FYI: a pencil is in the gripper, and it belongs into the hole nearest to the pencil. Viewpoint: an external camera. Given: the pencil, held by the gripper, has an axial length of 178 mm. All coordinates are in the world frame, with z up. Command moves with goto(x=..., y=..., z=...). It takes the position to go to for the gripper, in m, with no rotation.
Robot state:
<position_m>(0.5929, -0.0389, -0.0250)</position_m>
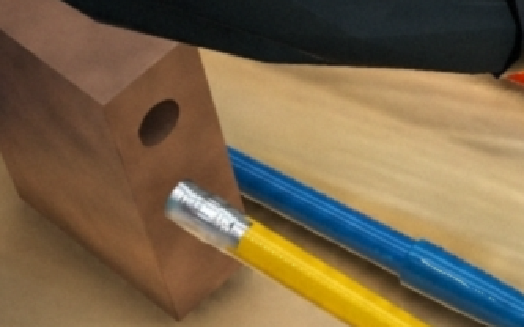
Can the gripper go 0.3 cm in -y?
goto(x=0.5929, y=-0.0419, z=-0.0250)
